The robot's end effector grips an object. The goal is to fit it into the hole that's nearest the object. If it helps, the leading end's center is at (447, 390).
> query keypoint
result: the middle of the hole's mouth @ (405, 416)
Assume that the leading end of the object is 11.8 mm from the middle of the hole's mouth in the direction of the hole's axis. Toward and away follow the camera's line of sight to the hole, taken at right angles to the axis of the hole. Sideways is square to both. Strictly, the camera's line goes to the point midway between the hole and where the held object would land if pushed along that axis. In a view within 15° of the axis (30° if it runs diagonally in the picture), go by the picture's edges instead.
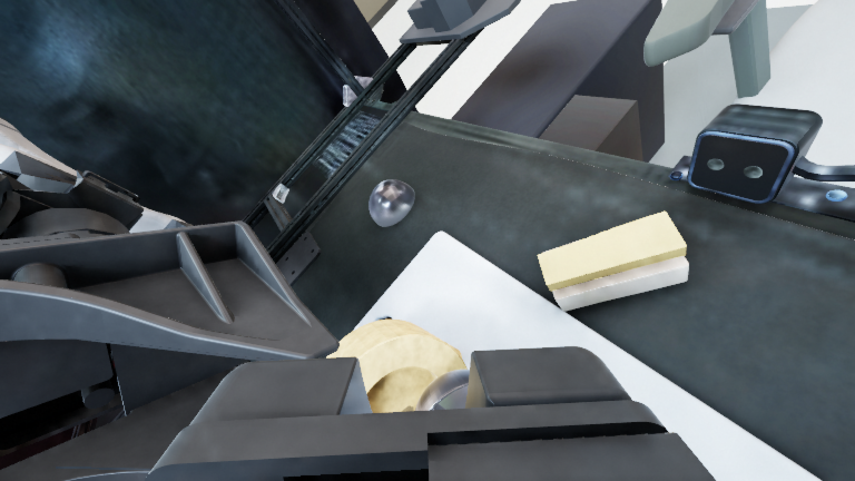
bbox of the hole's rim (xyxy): [355, 366, 448, 468]
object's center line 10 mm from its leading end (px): (455, 404)
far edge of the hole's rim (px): (434, 446)
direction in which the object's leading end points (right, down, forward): [-0.33, -0.26, 0.91]
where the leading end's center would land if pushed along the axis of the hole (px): (436, 381)

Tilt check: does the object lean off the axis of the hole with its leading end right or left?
right

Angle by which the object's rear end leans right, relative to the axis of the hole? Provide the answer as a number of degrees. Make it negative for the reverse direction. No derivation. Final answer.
-13.9

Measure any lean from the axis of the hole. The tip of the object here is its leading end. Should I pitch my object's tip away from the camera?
Yes.

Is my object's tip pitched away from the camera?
No.
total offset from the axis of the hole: 23.8 mm
